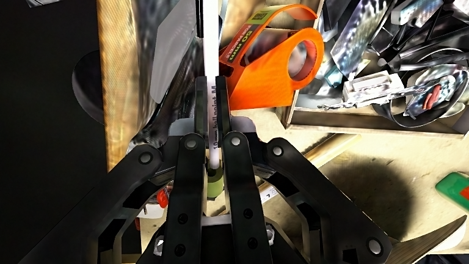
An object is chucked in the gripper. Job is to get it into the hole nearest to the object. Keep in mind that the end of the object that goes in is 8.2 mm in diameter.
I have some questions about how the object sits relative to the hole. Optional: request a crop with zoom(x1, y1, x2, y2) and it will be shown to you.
zoom(160, 120, 260, 220)
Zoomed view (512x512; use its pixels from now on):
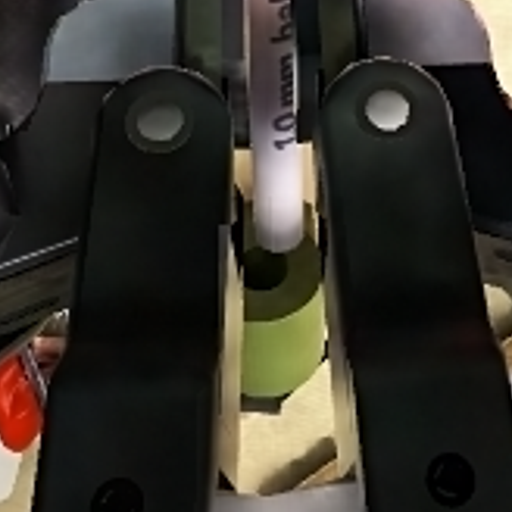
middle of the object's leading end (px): [279, 234]
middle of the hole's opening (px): [262, 268]
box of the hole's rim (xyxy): [234, 245, 289, 291]
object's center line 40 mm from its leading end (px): [273, 50]
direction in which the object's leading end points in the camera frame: [-0.05, 0.78, 0.63]
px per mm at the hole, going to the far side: 4.6
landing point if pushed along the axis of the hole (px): [282, 282]
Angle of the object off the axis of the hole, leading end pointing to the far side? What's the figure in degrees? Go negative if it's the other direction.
-4
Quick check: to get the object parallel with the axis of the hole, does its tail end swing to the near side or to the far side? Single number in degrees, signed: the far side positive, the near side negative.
-4
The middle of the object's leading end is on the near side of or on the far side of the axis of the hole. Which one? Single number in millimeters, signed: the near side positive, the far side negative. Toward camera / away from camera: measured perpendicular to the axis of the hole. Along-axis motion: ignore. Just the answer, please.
3.6
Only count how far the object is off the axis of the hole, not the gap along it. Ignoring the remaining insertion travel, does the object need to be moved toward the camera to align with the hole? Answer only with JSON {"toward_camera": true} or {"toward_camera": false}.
{"toward_camera": false}
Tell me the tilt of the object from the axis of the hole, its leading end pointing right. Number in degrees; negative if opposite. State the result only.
-1
